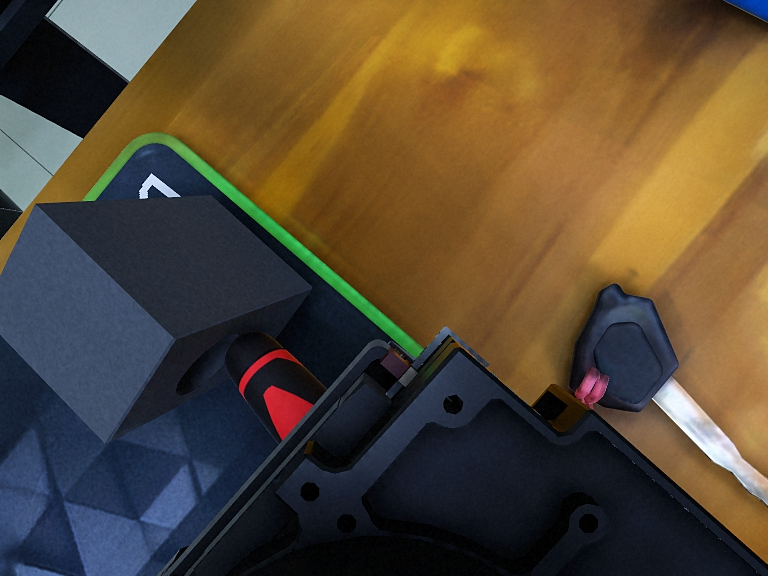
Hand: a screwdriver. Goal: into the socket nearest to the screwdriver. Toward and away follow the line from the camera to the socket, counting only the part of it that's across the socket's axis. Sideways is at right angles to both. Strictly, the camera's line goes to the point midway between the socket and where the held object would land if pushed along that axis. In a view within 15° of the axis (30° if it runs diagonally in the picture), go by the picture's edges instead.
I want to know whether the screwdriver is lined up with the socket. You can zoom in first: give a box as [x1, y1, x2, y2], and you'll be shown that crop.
[150, 250, 370, 470]
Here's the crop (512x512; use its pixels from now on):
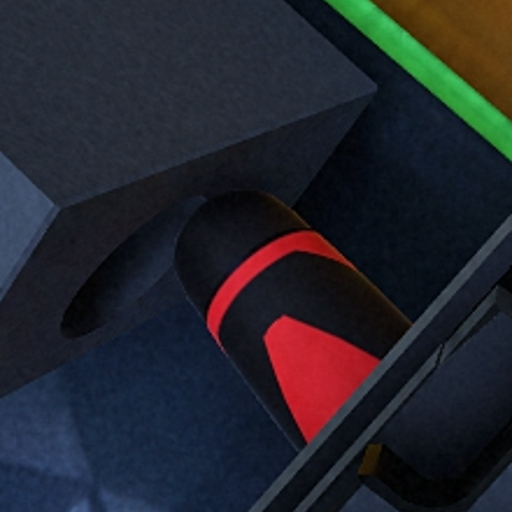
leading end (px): (208, 216)
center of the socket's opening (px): (136, 267)
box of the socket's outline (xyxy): [60, 196, 207, 338]
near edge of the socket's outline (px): (113, 250)
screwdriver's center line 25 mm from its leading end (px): (325, 351)
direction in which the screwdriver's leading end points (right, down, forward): [-0.67, -0.63, 0.39]
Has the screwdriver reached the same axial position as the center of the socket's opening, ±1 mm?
yes
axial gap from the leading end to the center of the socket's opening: 0.9 mm
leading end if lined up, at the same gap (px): (141, 272)
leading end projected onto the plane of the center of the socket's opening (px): (203, 212)
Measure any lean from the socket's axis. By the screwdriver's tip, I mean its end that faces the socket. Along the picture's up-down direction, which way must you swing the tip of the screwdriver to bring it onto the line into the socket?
Downward
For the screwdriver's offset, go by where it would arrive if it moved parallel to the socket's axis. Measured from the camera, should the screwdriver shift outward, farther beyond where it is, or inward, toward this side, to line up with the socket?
Inward
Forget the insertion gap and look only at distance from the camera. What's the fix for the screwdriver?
Move it toward the camera.
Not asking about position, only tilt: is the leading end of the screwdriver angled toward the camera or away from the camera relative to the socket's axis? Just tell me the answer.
away
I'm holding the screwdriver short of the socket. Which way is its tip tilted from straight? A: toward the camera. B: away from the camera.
B
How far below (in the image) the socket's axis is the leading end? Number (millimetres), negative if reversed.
-10.7
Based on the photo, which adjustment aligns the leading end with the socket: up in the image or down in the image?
down
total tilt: 14°
